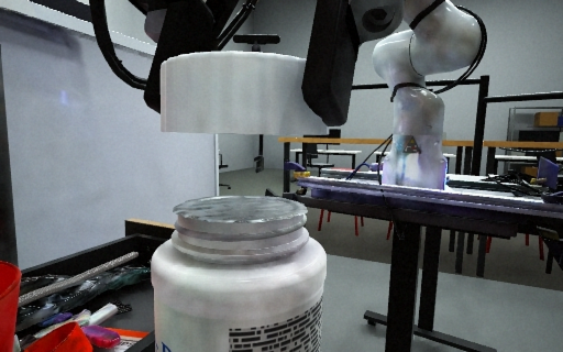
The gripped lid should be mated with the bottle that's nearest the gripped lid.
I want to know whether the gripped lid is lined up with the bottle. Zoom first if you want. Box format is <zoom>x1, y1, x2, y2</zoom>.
<zoom>110, 0, 380, 270</zoom>
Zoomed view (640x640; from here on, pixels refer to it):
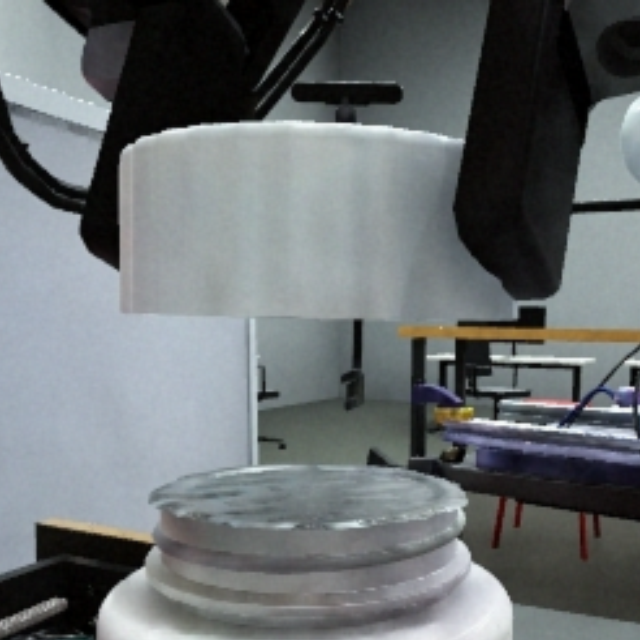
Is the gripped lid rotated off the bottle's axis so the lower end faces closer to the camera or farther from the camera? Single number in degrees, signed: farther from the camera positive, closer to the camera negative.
1
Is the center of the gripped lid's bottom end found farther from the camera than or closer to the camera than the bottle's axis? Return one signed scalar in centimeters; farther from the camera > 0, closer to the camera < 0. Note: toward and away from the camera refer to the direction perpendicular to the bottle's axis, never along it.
0.49
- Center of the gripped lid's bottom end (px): (324, 315)
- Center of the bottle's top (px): (313, 485)
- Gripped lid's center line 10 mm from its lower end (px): (324, 239)
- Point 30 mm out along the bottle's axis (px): (313, 251)
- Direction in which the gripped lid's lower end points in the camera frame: [-0.02, 0.99, 0.14]
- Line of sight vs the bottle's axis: 78°
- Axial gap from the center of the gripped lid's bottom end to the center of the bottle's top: 2.20 cm
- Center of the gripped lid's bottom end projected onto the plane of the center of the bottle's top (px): (323, 478)
